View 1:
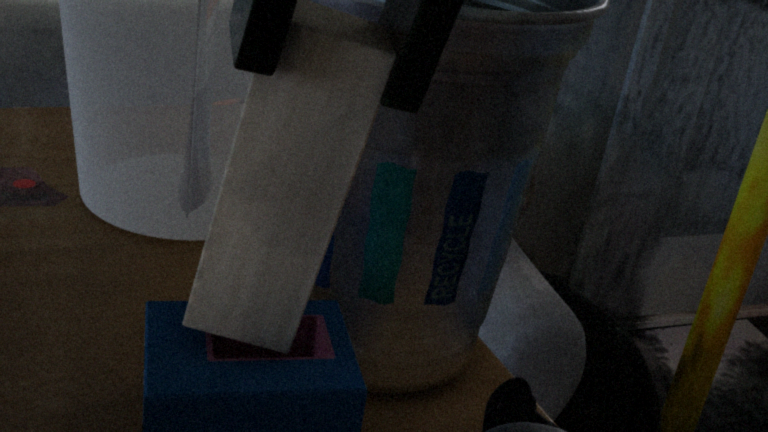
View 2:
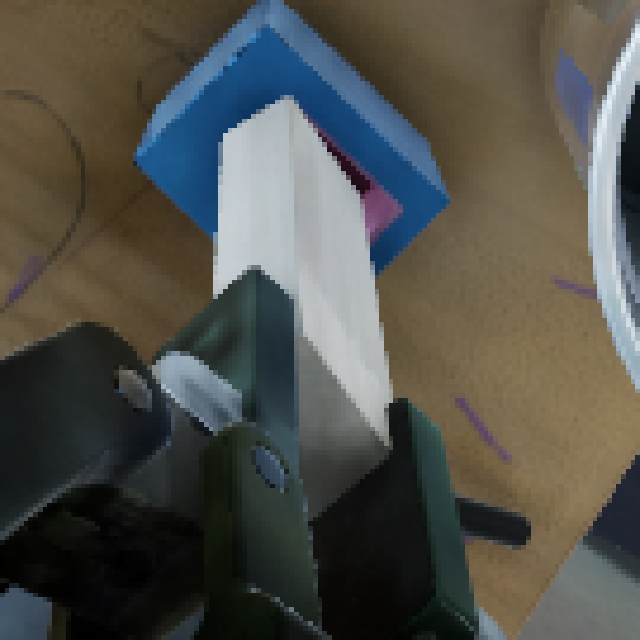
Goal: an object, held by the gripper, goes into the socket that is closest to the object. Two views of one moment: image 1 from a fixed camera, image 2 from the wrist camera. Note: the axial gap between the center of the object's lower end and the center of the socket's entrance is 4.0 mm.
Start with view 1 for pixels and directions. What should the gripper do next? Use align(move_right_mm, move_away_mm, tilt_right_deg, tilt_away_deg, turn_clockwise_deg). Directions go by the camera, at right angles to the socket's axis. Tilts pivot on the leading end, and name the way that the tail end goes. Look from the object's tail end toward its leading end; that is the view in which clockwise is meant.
align(6.8, 0.2, -10, 6, -13)
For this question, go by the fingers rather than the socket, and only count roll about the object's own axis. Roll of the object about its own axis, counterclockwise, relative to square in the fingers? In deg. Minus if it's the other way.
-11.8
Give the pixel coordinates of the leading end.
(240, 320)
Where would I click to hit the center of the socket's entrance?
(268, 336)
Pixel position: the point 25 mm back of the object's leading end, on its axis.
(268, 234)
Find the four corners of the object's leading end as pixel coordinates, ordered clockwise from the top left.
(194, 287), (295, 315), (288, 355), (181, 326)
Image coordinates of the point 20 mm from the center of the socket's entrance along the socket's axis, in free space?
(276, 262)
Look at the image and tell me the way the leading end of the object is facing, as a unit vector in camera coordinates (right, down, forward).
[-0.32, 0.81, 0.50]
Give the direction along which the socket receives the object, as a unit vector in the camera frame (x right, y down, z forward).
[-0.14, 0.89, 0.44]
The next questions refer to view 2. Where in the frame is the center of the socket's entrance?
(314, 189)
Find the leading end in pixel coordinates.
(291, 166)
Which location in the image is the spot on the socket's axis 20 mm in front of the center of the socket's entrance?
(316, 221)
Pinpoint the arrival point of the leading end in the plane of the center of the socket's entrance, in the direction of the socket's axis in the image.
(291, 160)
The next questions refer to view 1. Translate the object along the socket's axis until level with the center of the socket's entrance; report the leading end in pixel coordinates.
(239, 335)
